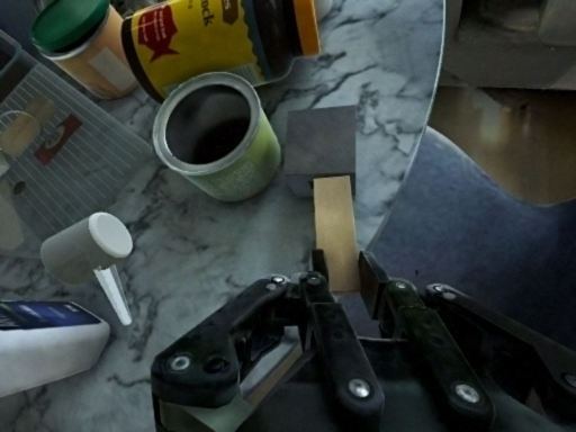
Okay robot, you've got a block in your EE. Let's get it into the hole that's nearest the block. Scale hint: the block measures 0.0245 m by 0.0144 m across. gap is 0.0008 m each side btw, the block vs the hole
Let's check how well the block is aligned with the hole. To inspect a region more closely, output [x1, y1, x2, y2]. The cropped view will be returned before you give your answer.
[220, 140, 400, 320]
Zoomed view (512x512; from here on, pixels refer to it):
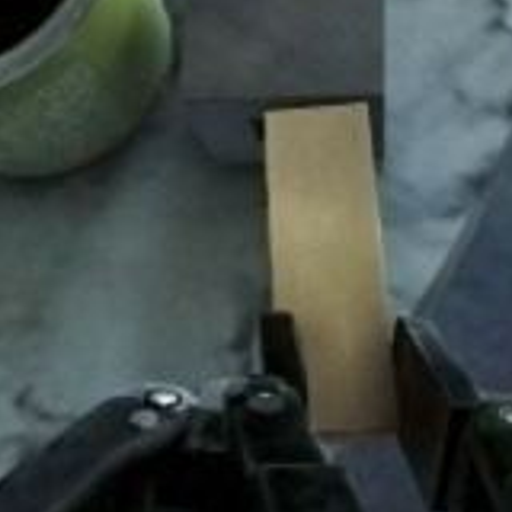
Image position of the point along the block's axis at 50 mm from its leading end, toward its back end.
(329, 320)
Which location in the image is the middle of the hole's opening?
(302, 129)
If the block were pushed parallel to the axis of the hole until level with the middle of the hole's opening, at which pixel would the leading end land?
(315, 106)
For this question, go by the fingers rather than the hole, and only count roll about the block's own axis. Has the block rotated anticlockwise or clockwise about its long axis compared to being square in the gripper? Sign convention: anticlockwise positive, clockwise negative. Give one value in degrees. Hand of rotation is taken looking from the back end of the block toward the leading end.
11
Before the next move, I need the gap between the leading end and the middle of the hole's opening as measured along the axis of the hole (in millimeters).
3.9 mm
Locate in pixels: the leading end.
(315, 121)
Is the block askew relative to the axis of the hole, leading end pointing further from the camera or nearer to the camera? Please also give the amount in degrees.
further, 7°
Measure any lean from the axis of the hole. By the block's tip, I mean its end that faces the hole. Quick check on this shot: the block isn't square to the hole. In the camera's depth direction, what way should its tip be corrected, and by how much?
Toward the camera, 7°
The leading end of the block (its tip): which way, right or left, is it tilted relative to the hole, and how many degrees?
Left, 5°
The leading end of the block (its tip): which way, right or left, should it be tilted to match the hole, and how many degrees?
Right, 5°
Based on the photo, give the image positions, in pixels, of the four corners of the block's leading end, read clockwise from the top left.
(262, 110), (367, 101), (365, 131), (267, 139)
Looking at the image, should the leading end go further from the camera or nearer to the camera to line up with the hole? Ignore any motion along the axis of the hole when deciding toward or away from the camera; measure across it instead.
further
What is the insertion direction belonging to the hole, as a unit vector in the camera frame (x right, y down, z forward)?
[0.06, -0.96, 0.26]
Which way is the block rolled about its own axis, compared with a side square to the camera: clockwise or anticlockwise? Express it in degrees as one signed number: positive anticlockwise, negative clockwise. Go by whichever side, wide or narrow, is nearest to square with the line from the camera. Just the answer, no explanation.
0
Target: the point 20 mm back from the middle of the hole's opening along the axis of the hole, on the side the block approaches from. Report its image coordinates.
(300, 201)
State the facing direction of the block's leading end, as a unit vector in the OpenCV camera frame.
[0.00, -0.92, 0.39]
